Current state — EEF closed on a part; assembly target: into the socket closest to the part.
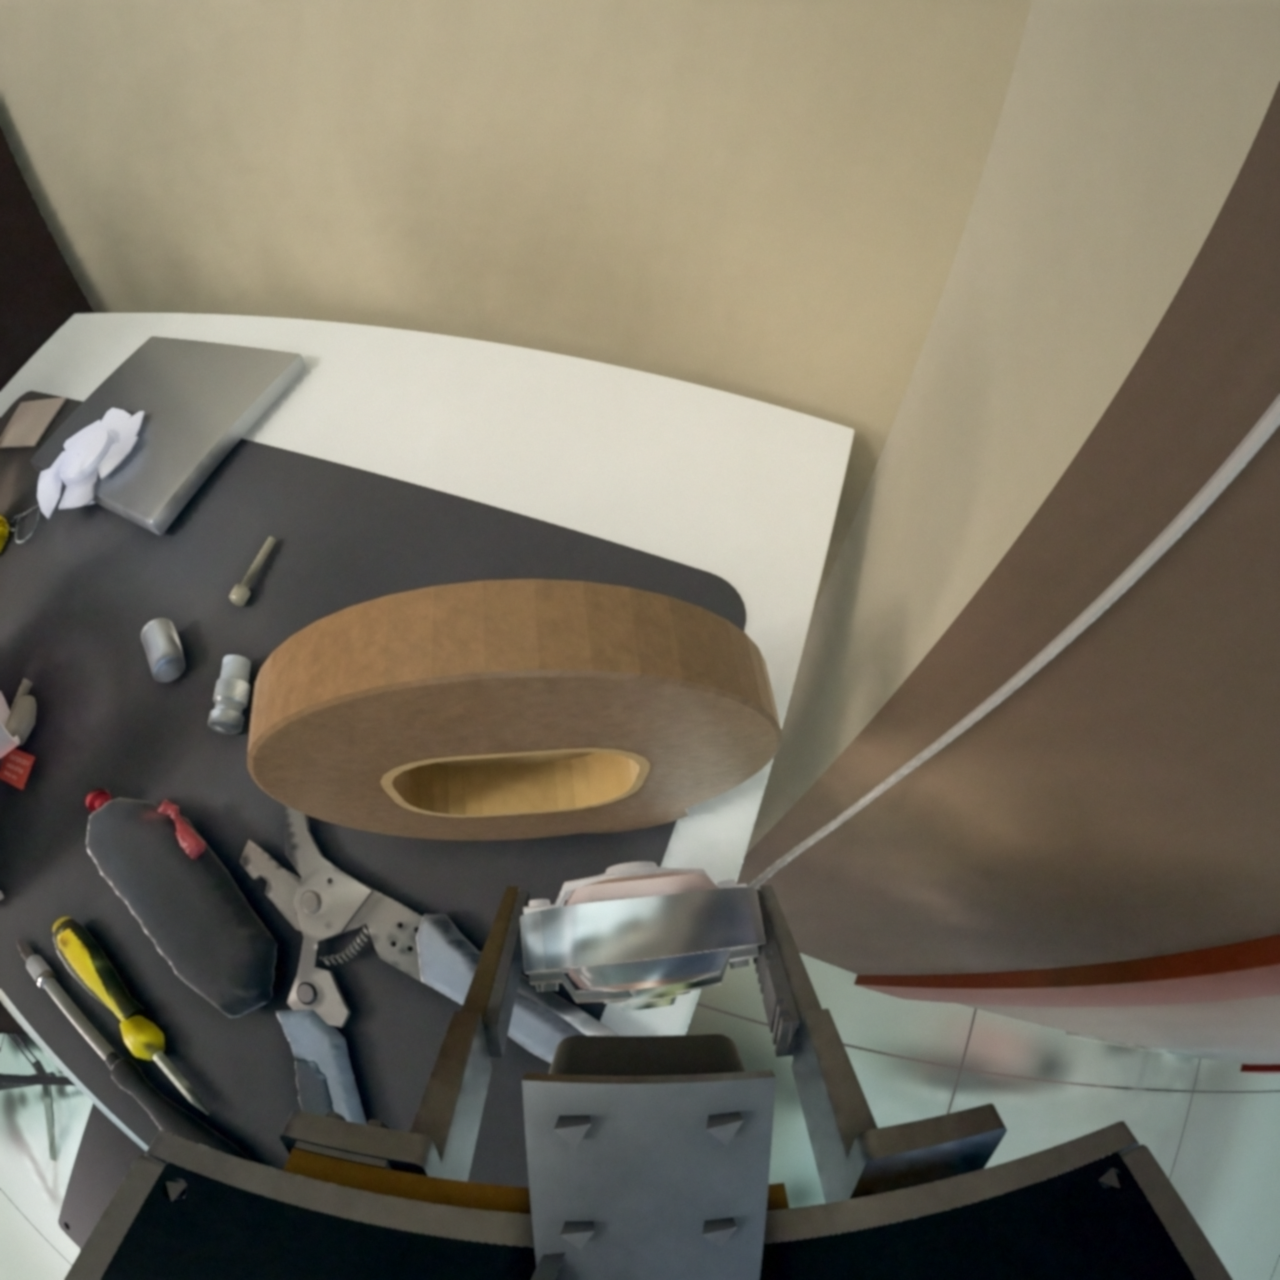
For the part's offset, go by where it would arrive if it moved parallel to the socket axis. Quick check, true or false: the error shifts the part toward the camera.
False
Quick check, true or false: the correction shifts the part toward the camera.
True
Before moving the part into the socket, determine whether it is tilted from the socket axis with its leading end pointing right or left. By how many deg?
right, 1 degree
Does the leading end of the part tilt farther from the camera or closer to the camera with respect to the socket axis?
farther
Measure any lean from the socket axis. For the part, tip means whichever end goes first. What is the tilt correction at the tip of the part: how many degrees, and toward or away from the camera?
2° toward the camera
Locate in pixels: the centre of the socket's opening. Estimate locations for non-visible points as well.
[517, 788]
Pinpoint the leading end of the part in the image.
[631, 866]
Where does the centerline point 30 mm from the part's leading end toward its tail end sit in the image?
[645, 977]
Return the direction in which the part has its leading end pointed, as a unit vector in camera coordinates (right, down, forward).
[-0.12, -0.86, 0.50]
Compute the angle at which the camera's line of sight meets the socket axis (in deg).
74 degrees
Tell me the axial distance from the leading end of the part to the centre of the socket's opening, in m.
0.023 m
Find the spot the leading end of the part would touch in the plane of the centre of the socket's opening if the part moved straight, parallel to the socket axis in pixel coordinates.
[620, 783]
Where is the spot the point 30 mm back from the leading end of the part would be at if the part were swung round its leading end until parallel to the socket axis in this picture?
[646, 976]
